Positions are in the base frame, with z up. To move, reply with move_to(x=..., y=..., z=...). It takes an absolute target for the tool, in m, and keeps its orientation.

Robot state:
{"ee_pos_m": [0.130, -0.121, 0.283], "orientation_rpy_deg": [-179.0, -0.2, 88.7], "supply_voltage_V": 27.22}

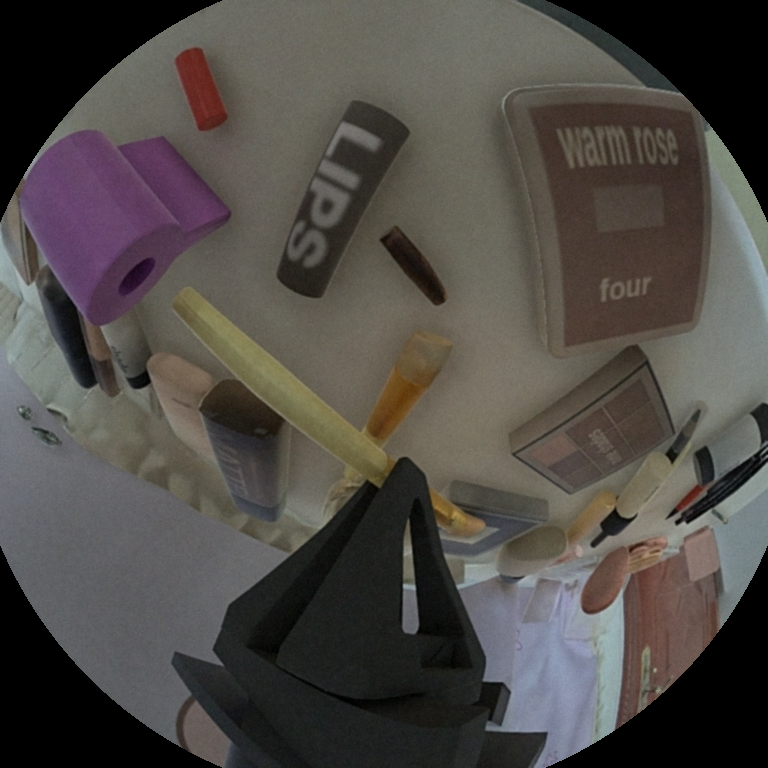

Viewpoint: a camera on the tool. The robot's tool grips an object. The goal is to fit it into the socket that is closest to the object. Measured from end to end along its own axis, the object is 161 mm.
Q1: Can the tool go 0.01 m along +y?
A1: move_to(x=0.130, y=-0.111, z=0.283)
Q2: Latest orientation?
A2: [-179.0, -0.2, 88.7]
